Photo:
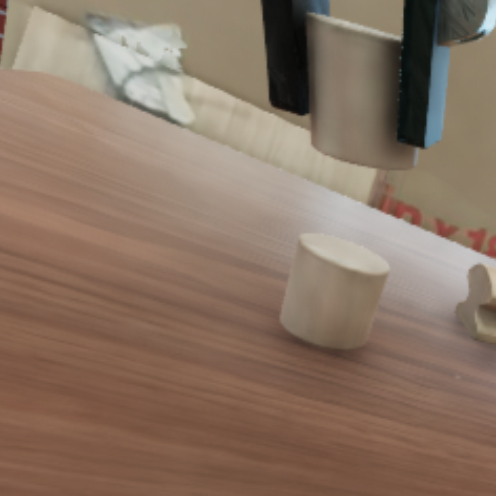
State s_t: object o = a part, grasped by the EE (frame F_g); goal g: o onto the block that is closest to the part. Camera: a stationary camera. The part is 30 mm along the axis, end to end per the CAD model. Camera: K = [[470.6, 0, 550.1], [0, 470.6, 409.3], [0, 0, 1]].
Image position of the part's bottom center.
x=365, y=155
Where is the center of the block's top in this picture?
x=346, y=252
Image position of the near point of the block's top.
x=343, y=265
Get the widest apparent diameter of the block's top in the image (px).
97 px
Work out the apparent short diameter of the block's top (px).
26 px
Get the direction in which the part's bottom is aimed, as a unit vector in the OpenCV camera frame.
[-0.24, 0.78, 0.58]
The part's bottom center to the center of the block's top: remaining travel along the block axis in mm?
31 mm
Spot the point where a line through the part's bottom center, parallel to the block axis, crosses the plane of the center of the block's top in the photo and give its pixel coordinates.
x=340, y=254
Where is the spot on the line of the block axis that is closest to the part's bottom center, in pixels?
x=372, y=155
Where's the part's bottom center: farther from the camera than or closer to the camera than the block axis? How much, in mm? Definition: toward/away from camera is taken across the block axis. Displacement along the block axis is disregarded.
Hard to tell from this view: probably between 11 mm closer and 0 mm. I'd look again from closer, or from another side.
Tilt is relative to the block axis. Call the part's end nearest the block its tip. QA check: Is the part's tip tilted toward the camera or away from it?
The tip is tilted 5° away from the camera.
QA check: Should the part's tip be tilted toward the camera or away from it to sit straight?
The tip should be tilted 5° toward the camera.
